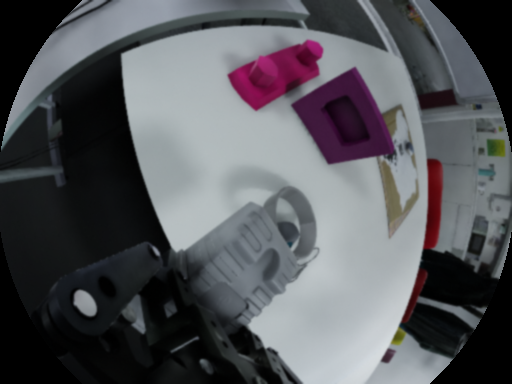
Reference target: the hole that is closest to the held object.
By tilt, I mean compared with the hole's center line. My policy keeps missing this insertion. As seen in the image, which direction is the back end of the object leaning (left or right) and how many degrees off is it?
Left, 8 degrees
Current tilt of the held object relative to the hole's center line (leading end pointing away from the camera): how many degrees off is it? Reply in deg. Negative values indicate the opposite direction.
-4
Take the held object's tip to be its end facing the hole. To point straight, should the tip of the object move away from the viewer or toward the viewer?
away
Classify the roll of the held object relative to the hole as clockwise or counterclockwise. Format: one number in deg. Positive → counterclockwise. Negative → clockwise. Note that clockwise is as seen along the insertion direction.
1
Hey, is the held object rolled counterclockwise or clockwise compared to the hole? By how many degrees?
1 deg counterclockwise
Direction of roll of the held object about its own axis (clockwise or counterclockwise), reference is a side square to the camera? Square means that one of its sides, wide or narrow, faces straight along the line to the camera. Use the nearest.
clockwise
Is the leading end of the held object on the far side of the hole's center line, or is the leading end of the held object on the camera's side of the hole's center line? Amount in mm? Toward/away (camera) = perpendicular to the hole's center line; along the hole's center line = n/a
7.7 mm to the far side
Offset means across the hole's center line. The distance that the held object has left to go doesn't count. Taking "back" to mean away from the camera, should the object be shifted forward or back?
forward
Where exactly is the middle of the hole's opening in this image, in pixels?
(345, 122)
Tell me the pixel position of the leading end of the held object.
(276, 231)
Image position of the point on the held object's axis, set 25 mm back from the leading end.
(251, 252)
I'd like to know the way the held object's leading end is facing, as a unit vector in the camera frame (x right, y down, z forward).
[0.77, -0.58, 0.26]
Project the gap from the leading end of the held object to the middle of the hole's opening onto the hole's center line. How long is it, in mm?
156.0 mm
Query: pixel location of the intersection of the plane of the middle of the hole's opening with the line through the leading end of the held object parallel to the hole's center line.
(352, 134)
